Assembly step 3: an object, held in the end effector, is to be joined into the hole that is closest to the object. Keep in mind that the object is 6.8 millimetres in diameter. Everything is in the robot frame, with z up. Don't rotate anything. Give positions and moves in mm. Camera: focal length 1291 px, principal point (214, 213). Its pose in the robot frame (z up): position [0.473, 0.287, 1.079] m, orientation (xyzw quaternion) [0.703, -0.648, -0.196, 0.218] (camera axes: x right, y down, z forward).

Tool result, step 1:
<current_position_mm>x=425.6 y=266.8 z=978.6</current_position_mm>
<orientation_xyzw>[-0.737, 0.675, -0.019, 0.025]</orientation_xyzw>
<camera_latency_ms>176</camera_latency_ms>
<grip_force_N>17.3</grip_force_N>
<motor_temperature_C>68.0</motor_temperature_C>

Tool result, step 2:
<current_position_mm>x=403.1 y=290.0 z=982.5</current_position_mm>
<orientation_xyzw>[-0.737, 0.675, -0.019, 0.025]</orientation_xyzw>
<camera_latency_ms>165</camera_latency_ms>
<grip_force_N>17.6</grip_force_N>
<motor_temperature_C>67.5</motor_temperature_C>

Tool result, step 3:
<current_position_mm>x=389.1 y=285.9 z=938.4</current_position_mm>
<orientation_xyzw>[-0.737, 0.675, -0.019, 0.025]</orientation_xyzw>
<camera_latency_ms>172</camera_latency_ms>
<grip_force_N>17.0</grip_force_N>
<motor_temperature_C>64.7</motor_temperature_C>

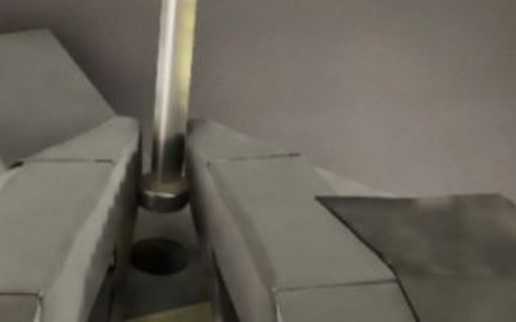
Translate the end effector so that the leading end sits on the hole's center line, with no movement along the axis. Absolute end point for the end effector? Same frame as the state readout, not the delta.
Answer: x=389.1 y=285.7 z=935.8
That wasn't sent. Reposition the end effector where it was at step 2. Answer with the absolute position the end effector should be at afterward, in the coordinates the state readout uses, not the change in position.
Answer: x=403.1 y=290.0 z=982.5
